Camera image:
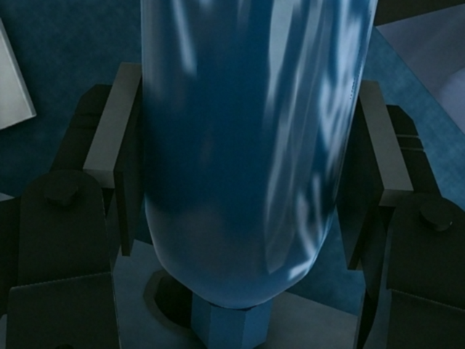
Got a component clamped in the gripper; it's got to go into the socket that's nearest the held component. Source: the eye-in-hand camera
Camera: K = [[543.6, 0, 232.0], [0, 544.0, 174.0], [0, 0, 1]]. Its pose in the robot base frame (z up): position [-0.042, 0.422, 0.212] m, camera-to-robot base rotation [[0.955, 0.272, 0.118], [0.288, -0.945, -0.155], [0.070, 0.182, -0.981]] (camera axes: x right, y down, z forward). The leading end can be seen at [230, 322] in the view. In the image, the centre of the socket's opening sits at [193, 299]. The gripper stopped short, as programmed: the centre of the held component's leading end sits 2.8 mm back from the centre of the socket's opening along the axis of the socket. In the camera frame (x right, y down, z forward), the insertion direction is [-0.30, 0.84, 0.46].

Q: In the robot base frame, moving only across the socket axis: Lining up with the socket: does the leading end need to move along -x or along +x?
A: -x

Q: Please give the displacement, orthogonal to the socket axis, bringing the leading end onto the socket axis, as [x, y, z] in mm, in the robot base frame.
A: [-10.3, 2.6, -8.0]

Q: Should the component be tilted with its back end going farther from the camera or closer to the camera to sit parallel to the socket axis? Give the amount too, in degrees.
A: farther, 7.8 degrees

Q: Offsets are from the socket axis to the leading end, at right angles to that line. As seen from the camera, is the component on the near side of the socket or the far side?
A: near

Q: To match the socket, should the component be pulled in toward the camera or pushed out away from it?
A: Pushed out

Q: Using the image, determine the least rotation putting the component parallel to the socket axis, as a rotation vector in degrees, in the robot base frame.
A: [-5, 4, -13]

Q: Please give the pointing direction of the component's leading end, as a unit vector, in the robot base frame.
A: [0.23, -0.89, -0.39]

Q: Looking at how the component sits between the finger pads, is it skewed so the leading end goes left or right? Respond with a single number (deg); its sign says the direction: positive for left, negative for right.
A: -0.3

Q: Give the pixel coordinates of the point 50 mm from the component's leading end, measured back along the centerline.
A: [245, 165]

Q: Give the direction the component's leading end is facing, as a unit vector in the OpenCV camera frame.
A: [-0.07, 0.83, 0.55]

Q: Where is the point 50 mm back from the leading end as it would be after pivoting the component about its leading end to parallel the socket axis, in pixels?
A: [295, 164]

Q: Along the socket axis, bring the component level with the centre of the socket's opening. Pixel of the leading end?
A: [227, 329]
